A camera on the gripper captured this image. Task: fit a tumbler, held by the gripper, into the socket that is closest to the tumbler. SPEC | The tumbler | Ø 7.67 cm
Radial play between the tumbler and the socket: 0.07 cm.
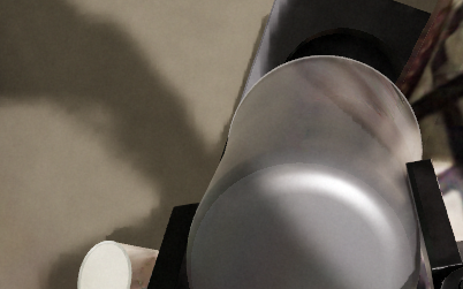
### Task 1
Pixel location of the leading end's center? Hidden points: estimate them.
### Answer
(324, 151)
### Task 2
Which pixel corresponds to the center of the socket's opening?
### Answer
(343, 94)
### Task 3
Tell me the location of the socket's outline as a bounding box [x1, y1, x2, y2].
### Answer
[276, 28, 409, 161]
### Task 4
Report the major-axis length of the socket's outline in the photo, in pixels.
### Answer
133 px
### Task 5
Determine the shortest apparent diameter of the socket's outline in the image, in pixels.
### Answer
132 px
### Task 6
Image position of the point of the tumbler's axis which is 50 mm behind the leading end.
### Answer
(317, 190)
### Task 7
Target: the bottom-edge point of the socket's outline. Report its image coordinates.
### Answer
(343, 161)
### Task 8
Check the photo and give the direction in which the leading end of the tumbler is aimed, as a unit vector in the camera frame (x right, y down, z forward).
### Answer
[0.01, -0.14, 0.99]
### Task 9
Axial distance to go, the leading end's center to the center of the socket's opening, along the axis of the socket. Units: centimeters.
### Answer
Hard to tell when looking along the axis: probably 9.30 to 12.90 cm. A side view would settle it.
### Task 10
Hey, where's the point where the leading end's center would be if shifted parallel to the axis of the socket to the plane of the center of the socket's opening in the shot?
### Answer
(315, 132)
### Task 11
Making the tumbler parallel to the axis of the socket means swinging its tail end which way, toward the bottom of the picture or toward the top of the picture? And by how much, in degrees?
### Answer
up, 8°
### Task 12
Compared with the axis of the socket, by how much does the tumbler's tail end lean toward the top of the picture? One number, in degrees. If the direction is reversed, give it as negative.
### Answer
-8
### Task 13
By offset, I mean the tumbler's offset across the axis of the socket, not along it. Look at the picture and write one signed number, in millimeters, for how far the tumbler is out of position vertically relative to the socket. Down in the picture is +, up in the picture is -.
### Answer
+22.3 mm
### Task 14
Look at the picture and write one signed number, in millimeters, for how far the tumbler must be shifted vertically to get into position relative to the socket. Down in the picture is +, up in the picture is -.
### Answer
-22.3 mm
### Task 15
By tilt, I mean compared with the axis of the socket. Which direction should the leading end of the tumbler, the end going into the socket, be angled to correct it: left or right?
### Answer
left
